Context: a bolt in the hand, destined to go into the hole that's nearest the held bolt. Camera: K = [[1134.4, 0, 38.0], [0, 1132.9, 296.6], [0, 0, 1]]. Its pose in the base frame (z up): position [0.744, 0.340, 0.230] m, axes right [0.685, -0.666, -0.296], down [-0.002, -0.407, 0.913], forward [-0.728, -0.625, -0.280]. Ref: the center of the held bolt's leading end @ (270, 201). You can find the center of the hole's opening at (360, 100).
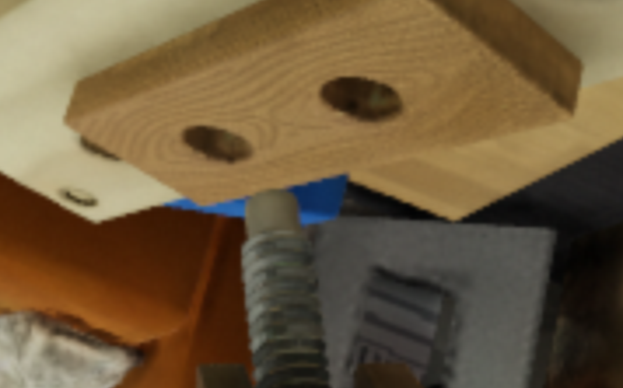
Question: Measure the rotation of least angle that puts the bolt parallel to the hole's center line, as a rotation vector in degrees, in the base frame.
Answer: [-4, -20, 0]
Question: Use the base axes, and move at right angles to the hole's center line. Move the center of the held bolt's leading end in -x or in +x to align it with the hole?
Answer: +x
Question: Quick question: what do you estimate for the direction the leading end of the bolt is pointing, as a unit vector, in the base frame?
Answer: [-0.35, 0.06, -0.94]
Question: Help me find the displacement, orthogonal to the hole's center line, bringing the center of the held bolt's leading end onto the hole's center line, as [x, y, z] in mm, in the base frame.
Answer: [7.5, -6.5, 0.0]
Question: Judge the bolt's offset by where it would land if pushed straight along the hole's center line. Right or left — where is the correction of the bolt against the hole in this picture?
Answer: Right
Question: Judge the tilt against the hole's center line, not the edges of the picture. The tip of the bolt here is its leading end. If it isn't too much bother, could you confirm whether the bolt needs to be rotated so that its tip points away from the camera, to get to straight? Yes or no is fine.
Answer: No
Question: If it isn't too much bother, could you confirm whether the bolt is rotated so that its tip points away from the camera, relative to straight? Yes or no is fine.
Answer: Yes
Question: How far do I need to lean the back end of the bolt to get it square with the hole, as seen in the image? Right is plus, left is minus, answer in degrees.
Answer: -18°
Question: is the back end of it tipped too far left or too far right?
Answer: right
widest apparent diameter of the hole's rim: 82 px
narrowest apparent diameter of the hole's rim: 40 px
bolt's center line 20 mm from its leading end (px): (283, 311)
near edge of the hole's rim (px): (366, 79)
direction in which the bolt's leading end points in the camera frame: [0.00, -0.88, 0.47]
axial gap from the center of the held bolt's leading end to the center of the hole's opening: 21.8 mm
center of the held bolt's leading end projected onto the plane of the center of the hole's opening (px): (301, 85)
